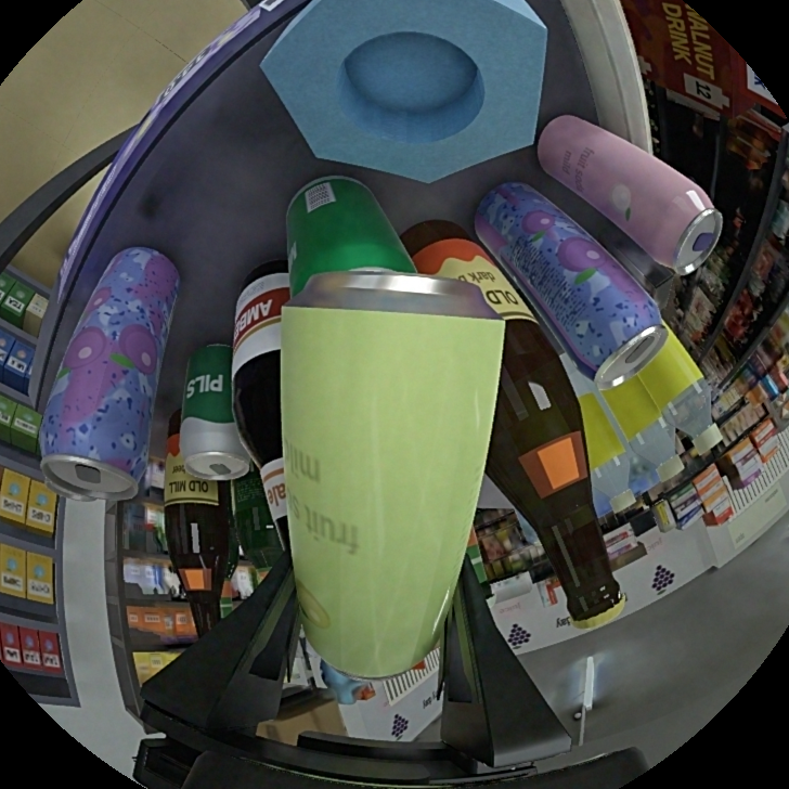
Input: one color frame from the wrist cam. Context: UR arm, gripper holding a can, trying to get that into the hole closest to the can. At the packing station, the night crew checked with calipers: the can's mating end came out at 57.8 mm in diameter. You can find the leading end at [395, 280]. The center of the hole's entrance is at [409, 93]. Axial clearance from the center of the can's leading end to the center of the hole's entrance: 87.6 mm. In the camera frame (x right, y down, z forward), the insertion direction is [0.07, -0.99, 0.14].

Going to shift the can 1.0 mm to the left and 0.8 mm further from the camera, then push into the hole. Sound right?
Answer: Not yet. That move goes the wrong way. Swing the can's tail end 20 degrees nearer to the camera, pivoting on its leading end. Shift the can 1.0 mm to the right and 0.8 mm further from the camera. Then guide it straight in.
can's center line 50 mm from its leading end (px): [384, 456]
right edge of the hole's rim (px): [483, 102]
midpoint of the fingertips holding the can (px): [377, 557]
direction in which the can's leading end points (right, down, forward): [0.06, -0.98, -0.20]
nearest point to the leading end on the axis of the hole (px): [399, 281]
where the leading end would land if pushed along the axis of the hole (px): [407, 91]
